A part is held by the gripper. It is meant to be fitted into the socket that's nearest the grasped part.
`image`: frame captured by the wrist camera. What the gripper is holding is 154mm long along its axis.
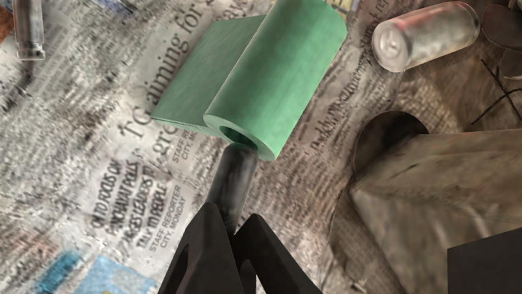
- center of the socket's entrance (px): (238, 138)
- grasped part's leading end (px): (243, 149)
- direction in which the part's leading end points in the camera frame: [0.30, -0.88, 0.36]
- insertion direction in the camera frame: [0.49, -0.84, 0.25]
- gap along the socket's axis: 1 mm
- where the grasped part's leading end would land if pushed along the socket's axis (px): (245, 146)
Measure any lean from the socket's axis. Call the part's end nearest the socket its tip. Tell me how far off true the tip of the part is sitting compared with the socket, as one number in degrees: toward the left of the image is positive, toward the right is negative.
11°
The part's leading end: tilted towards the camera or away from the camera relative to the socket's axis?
away
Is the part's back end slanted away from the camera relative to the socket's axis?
no
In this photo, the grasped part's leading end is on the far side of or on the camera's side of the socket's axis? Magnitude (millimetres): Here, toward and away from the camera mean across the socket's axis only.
far side, 5 mm
